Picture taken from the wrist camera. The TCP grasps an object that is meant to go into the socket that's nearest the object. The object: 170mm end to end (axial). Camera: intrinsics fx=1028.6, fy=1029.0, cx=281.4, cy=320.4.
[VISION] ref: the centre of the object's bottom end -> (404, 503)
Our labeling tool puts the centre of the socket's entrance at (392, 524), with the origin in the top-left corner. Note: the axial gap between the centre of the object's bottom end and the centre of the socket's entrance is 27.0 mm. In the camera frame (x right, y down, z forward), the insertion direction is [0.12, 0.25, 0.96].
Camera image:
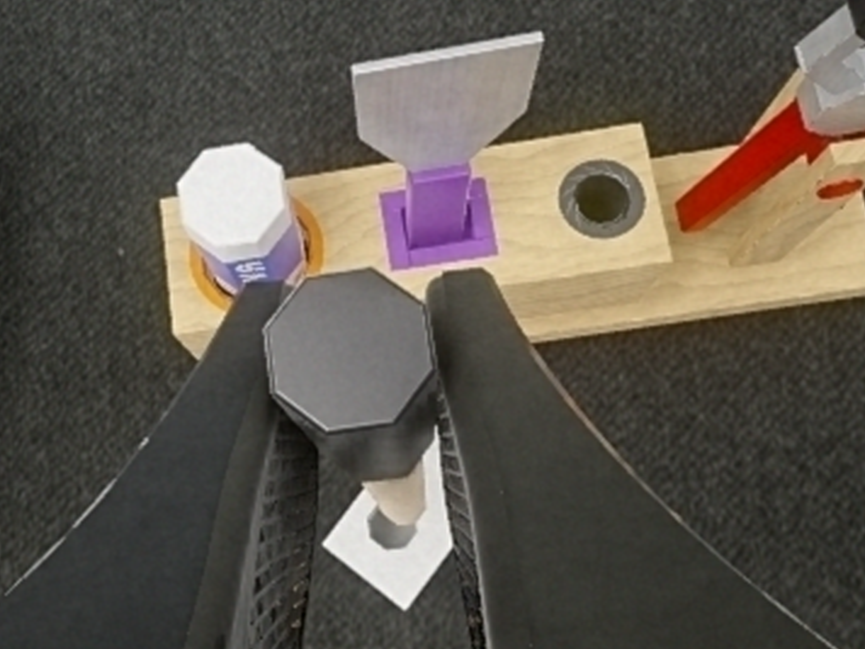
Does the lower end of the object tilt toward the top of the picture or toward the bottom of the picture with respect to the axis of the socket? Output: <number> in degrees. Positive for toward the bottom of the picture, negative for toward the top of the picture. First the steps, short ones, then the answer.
Lower end at (404, 503)
50 mm back along its center line: (397, 484)
If it were straight, that would be at (403, 482)
The difference has a component of 1.4 px toward the bottom of the picture
At about 5.32 px/mm, that's 1.4 / 5.32 = 0.3 mm
Its upper end leans asin(0.3 / 50) = 0° that way
Answer: 0
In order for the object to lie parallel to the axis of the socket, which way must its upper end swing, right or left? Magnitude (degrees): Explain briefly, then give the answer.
Lower end at (404, 503)
50 mm back along its center line: (397, 484)
If it were straight, that would be at (403, 482)
The difference has a component of 6.0 px left
At about 5.31 px/mm, that's 6.0 / 5.31 = 1.1 mm
Its upper end leans asin(1.1 / 50) = 1° that way, so its lower end points right
Answer: right, 1°
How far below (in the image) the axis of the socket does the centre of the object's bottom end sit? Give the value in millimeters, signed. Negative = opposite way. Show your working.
Lower end at (404, 503), socket at (392, 524)
Gap along the axis ≈ 27.0 mm
Pushed straight in, it lands at (404, 511)
Its miss has a component of 13.7 px toward the top of the picture
Scale that way ≈ 3.89 px/mm
Offset = 13.7 / 3.89 = 3.5 mm
Answer: -3.5
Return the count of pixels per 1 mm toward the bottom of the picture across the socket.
3.9
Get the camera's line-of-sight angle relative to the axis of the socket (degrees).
3°
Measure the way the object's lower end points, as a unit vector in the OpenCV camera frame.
[0.14, 0.24, 0.96]
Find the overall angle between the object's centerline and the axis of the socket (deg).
1°
